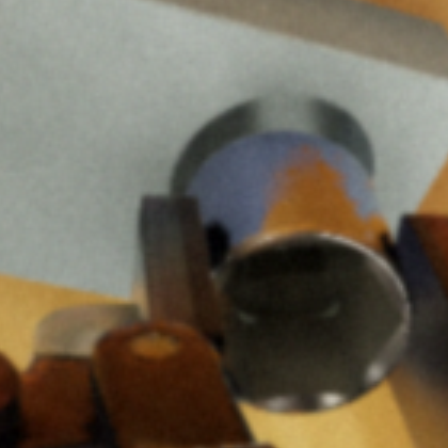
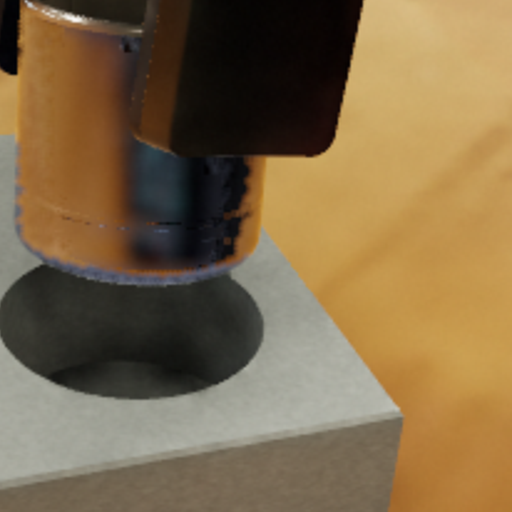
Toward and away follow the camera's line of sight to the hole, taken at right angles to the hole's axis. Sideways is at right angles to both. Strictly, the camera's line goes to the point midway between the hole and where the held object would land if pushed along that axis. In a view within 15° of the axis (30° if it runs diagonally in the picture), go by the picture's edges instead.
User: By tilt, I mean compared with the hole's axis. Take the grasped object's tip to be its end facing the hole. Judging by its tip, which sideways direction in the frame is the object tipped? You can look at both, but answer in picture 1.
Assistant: Right
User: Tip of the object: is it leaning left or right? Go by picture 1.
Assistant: Right.
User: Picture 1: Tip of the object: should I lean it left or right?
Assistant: Left.
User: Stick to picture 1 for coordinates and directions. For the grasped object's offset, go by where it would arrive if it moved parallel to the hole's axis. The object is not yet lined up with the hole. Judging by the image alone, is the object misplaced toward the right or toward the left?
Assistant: Toward the left
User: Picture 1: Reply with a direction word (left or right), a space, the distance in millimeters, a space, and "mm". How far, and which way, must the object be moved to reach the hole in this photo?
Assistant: right 1 mm
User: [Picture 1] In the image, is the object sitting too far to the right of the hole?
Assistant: No
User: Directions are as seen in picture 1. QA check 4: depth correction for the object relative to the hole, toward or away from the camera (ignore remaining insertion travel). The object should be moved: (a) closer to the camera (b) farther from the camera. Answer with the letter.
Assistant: b
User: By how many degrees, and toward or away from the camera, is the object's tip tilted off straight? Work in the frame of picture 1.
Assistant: 10 degrees, away from the camera.
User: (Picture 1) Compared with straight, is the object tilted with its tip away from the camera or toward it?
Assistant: It's tilted with its tip away from the camera.
